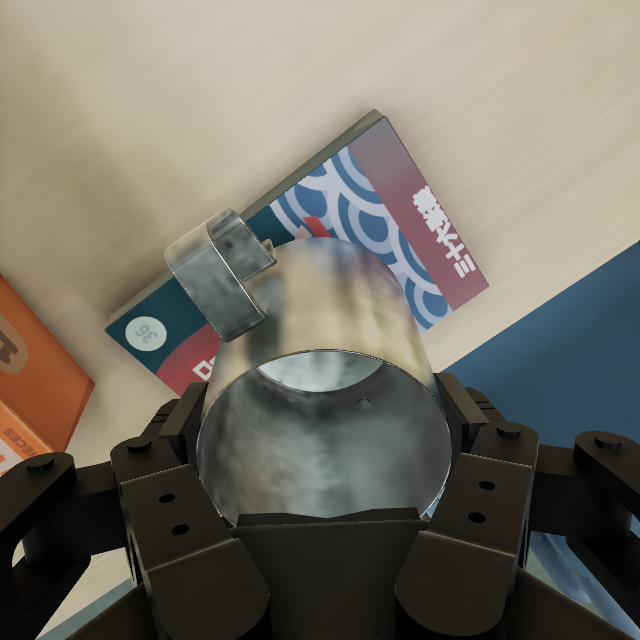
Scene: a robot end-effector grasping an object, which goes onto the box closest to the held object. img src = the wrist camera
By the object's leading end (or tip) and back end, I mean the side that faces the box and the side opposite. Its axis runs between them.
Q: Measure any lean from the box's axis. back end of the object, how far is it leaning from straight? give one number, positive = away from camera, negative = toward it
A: -6°
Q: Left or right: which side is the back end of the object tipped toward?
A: Left
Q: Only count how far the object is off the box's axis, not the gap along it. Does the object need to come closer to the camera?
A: No.
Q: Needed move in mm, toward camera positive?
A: -6.5 mm
